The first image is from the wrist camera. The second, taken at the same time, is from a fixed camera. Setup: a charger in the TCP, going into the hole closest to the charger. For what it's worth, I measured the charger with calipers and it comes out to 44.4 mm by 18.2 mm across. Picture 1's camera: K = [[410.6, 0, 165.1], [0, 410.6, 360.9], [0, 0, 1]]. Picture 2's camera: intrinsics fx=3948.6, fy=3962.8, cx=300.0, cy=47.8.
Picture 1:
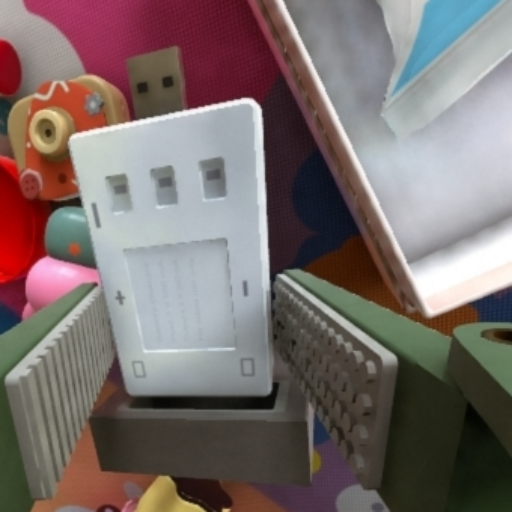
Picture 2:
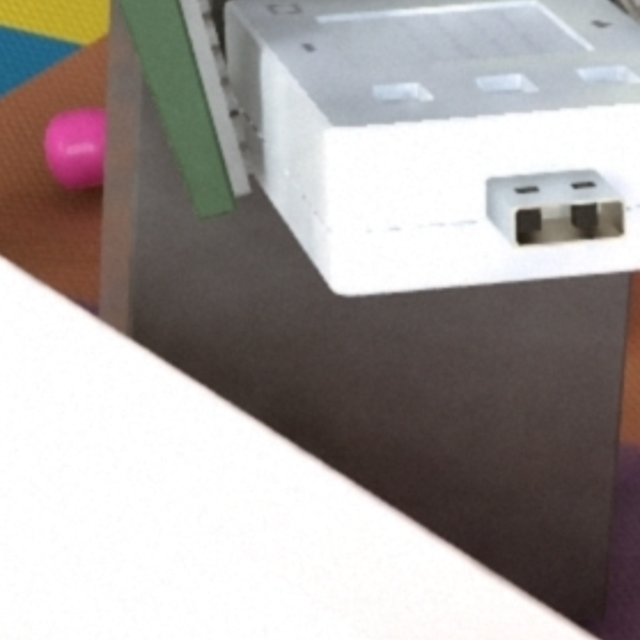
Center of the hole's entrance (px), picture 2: (390, 33)
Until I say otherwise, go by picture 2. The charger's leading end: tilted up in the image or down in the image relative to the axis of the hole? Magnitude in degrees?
Down, 7°
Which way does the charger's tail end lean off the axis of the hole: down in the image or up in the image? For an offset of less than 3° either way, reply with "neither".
Up
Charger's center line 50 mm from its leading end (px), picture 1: (178, 218)
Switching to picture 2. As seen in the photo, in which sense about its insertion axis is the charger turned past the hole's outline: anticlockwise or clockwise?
anticlockwise
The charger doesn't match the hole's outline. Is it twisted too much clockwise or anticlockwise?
anticlockwise
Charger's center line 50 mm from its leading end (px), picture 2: (490, 148)
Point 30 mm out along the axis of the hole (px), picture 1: (189, 302)
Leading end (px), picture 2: (402, 55)
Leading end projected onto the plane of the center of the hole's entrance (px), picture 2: (394, 45)
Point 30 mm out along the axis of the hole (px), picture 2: (451, 115)
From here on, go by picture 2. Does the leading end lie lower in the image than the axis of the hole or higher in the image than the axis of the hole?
Lower
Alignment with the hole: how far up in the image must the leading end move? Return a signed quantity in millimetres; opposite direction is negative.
+1.6
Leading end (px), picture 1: (200, 382)
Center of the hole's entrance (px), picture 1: (202, 395)
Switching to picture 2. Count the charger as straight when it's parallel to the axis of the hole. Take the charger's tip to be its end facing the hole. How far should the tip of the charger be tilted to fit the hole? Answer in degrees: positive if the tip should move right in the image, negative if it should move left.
-2°
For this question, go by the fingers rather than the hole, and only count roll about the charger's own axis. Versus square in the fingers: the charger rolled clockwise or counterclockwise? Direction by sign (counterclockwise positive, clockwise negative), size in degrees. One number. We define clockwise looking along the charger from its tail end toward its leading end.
-13
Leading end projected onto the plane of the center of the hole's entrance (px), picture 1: (202, 393)
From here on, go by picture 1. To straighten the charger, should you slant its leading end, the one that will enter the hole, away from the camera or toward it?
toward
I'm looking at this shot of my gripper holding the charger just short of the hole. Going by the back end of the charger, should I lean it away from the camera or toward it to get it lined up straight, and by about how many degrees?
Away from the camera, 8°
